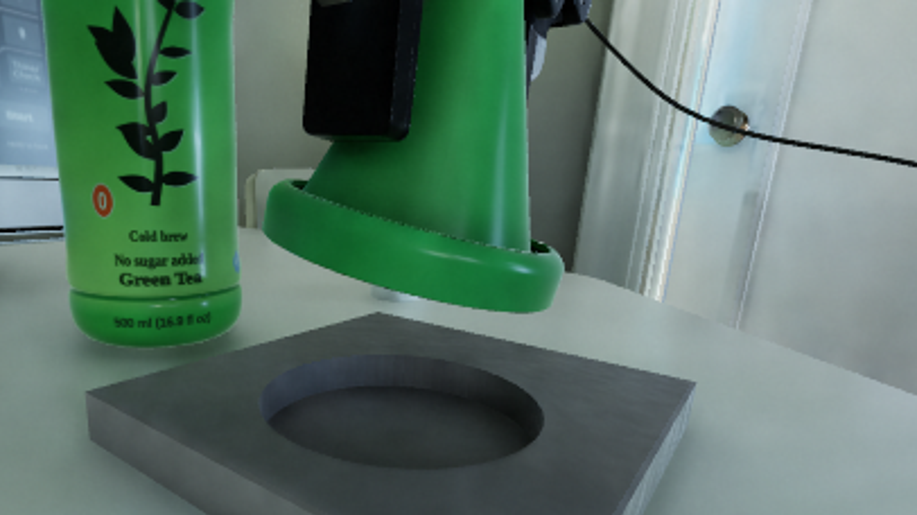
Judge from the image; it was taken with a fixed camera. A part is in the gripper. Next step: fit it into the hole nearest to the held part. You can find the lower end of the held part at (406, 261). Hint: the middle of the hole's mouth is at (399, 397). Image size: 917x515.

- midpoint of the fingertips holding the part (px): (424, 168)
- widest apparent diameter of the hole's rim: 286 px
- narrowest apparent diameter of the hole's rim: 113 px
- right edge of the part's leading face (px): (547, 297)
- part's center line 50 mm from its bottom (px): (468, 36)
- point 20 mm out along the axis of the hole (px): (404, 322)
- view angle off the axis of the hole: 67.5°
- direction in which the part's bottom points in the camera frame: [-0.24, 0.92, 0.29]
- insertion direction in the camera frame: [-0.04, 0.96, 0.26]
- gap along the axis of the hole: 35 mm
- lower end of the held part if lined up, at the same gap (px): (408, 261)
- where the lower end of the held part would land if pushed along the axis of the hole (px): (399, 397)

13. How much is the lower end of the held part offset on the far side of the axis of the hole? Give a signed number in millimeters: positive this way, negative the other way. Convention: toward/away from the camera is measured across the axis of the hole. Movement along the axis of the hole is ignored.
0

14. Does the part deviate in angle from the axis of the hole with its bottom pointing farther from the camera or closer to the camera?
farther

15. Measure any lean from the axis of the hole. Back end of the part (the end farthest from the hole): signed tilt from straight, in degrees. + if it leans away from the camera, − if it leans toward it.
-1.6°

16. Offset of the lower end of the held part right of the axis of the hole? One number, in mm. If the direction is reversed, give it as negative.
0

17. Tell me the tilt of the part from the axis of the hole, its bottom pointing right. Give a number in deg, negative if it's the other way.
-11.8

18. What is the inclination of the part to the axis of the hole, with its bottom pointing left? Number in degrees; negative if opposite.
+11.8
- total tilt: 11.9°
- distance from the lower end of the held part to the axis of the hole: 0 mm
